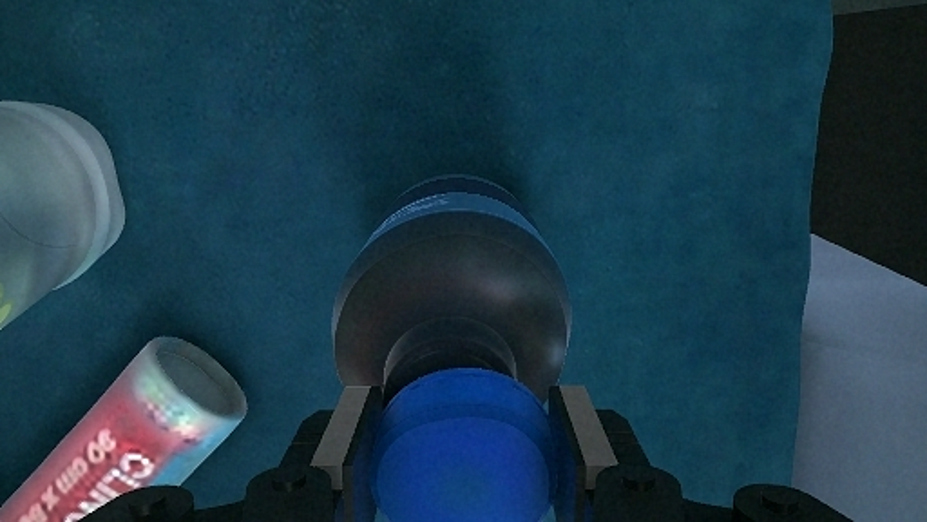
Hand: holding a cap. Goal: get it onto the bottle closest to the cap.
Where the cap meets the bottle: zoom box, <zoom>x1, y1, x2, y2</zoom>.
<zoom>290, 202, 610, 522</zoom>
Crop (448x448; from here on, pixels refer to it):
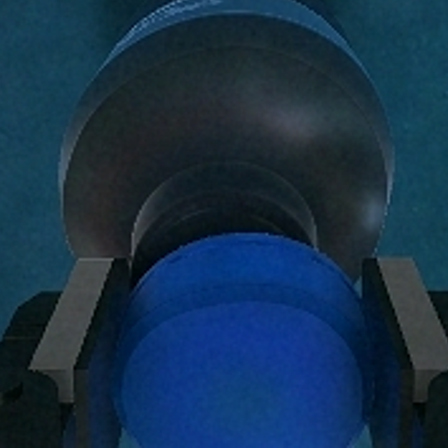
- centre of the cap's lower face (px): (244, 335)
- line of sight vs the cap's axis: 31°
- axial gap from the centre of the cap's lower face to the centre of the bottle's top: 5 mm
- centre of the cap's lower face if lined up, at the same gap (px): (225, 303)
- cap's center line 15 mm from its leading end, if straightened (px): (247, 392)
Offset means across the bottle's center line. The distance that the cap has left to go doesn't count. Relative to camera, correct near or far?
Near
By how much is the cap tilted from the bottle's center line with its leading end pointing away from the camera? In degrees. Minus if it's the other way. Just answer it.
-4
